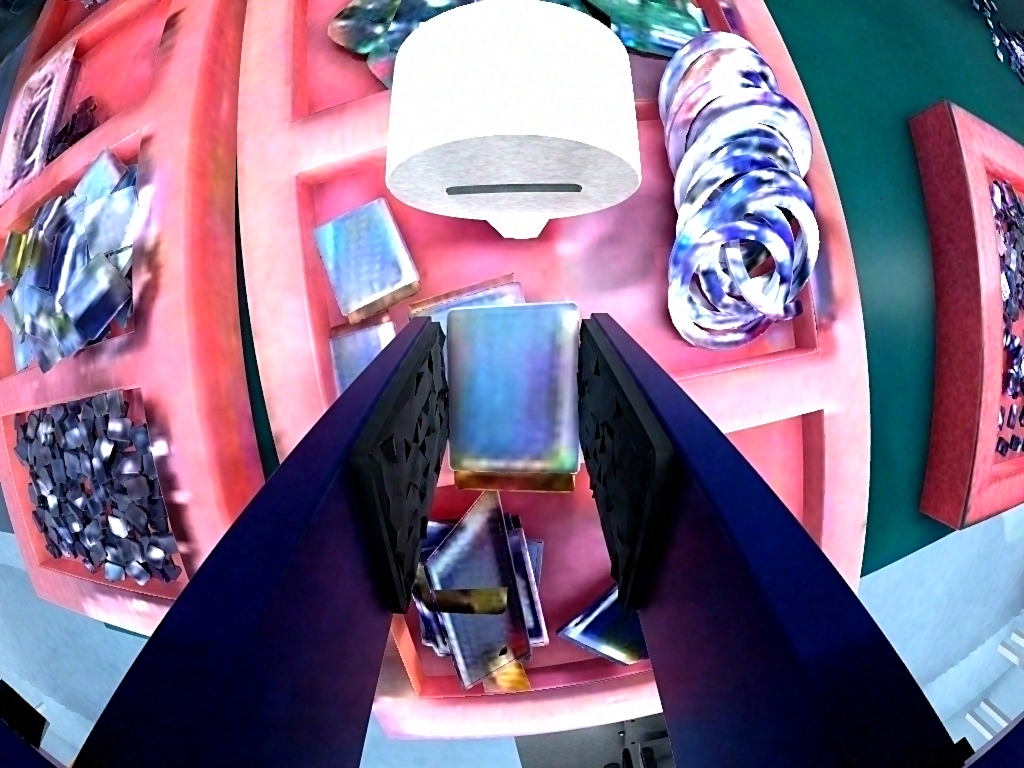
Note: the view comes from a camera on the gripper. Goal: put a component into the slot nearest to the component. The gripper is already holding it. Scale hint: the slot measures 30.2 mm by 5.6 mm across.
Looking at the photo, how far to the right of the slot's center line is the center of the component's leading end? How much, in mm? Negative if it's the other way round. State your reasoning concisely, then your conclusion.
Leading end at (513, 301), slot at (513, 188)
Gap along the axis ≈ 25.8 mm
Pushed straight in, it lands at (512, 183)
Its miss has a component of 1.1 px left
Scale that way ≈ 4.62 px/mm
Offset = 1.1 / 4.62 = 0.2 mm
Answer: -0.2
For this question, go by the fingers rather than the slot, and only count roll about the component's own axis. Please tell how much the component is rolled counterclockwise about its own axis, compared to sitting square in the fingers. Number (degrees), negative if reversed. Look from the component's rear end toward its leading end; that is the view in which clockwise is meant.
2
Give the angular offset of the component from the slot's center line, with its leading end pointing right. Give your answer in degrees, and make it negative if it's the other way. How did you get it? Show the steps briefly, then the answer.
Leading end at (513, 301)
30 mm back along its center line: (515, 444)
If it were straight, that would be at (514, 444)
The difference has a component of 0.8 px right
At about 4.72 px/mm, that's 0.8 / 4.72 = 0.2 mm
Its rear end leans asin(0.2 / 30) = 0° that way
Answer: 0
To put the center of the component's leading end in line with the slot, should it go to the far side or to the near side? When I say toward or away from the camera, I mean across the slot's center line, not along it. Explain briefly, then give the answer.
Leading end at (513, 301), slot at (513, 188)
Gap along the axis ≈ 25.8 mm
Pushed straight in, it lands at (512, 183)
Its miss has a component of 4.5 px to the near side
Scale that way ≈ 1.53 px/mm
Offset = 4.5 / 1.53 = 2.9 mm
Answer: Far side
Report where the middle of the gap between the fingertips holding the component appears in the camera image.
(512, 377)
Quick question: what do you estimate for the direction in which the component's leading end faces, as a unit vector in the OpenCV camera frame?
[-0.01, -1.00, -0.09]
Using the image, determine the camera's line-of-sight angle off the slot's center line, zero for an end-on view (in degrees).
70°
